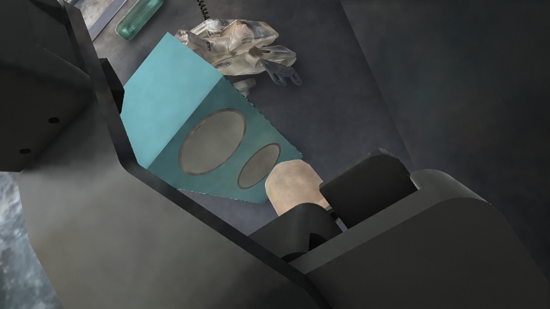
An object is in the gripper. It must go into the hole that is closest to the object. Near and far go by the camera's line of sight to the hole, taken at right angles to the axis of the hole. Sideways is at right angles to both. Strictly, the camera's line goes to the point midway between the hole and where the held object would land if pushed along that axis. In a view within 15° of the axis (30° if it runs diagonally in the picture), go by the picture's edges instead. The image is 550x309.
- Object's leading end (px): (279, 166)
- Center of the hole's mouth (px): (260, 166)
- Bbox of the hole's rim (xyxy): [239, 145, 279, 187]
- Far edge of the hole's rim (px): (267, 173)
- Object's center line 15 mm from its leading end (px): (292, 186)
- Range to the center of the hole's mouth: 16.7 cm
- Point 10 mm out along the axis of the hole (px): (271, 176)
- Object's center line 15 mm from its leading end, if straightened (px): (297, 182)
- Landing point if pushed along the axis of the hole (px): (268, 157)
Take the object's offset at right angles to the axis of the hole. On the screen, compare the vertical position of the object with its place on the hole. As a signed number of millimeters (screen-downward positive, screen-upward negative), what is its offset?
-8 mm
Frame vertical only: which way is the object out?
Toward the top
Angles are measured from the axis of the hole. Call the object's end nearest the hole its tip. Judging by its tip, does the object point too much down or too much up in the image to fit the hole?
up
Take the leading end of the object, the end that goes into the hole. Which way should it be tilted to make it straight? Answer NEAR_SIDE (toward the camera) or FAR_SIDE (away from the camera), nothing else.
NEAR_SIDE
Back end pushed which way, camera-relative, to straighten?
Away from the camera.
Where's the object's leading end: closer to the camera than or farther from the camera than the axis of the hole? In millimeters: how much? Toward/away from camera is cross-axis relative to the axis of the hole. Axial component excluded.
1 mm farther
